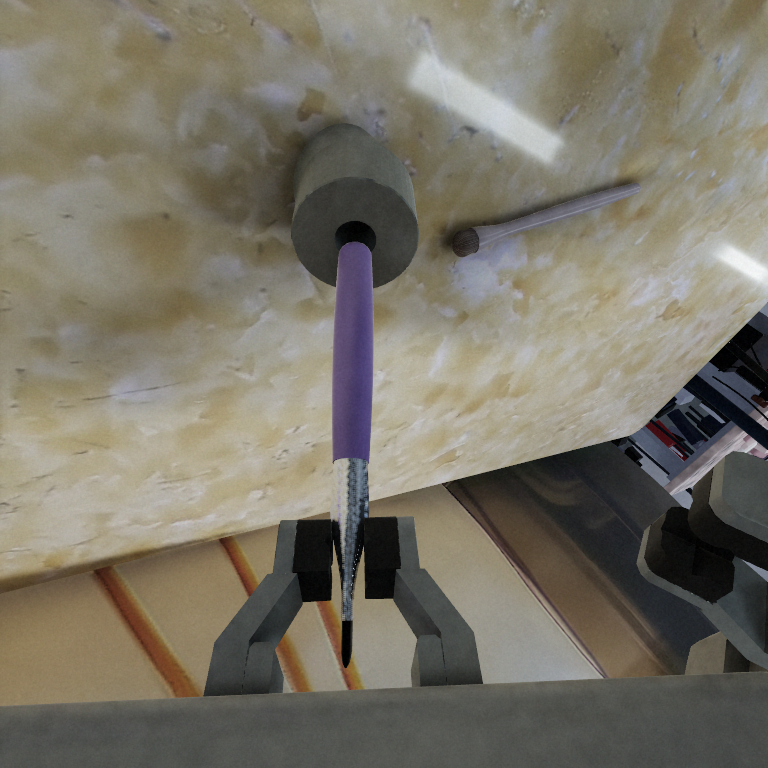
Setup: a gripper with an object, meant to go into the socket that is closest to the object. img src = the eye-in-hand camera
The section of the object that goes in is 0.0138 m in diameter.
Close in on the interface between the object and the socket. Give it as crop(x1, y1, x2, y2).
crop(230, 190, 420, 380)
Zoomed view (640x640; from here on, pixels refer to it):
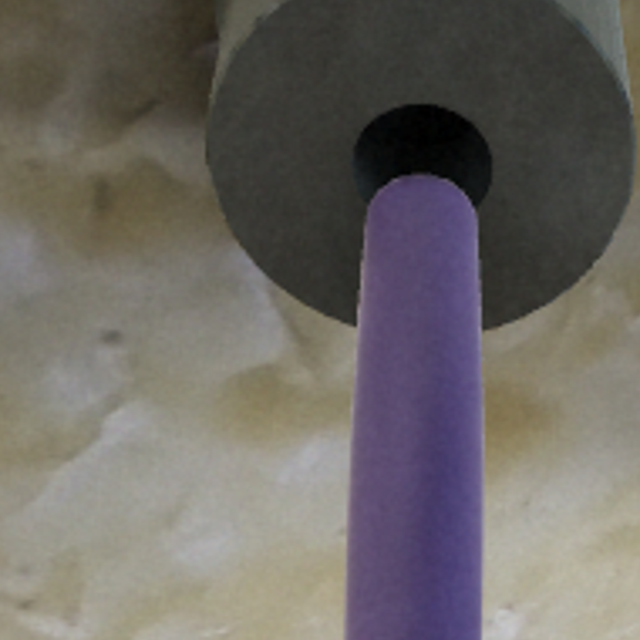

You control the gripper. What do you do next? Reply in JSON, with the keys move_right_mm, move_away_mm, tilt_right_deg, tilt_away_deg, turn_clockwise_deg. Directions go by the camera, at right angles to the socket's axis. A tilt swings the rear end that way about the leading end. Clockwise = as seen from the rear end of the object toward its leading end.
{"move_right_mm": -0.1, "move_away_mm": 4.5, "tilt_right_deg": 0, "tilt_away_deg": -16, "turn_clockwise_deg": 0}
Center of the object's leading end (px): [422, 190]
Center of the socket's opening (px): [422, 168]
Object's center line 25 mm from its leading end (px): [418, 369]
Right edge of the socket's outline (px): [492, 171]
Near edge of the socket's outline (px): [423, 104]
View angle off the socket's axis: 32°
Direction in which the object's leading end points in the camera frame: [-0.01, -0.91, 0.42]
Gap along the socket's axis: 11.8 mm
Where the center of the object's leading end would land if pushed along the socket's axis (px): [423, 135]
